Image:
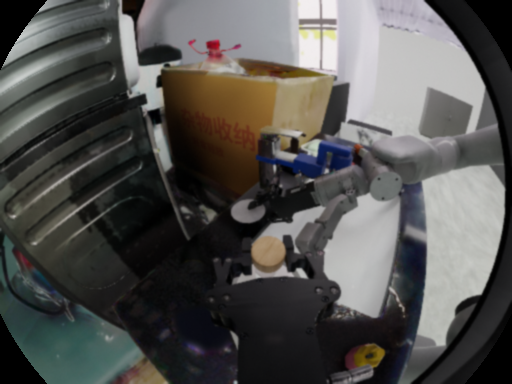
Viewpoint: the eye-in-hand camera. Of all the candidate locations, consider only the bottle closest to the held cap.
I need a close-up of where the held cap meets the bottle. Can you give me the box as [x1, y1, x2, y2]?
[220, 210, 320, 310]
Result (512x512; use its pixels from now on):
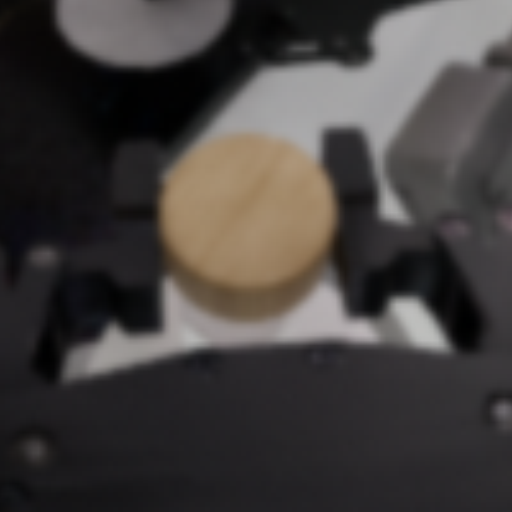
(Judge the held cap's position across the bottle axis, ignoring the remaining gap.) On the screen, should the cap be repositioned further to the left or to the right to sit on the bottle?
It should be repositioned further to the left.
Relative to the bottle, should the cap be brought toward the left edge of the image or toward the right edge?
It should be brought toward the left edge.
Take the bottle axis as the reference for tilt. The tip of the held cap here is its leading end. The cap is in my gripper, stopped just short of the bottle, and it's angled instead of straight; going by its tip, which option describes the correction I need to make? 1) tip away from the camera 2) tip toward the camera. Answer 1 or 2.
2
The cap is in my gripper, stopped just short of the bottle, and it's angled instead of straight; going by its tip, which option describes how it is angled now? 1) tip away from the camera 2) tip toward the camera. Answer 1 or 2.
1
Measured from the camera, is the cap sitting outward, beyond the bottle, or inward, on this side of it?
Inward
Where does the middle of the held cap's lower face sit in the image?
(246, 246)
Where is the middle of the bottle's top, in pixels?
(238, 299)
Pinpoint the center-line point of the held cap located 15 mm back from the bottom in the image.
(247, 210)
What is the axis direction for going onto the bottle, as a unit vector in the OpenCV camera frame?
[0.05, 0.79, 0.61]
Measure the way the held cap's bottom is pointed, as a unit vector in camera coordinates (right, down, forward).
[0.05, 0.69, 0.73]
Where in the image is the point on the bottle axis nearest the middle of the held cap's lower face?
(237, 232)
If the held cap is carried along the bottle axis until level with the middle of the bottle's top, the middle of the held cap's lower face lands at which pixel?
(246, 312)
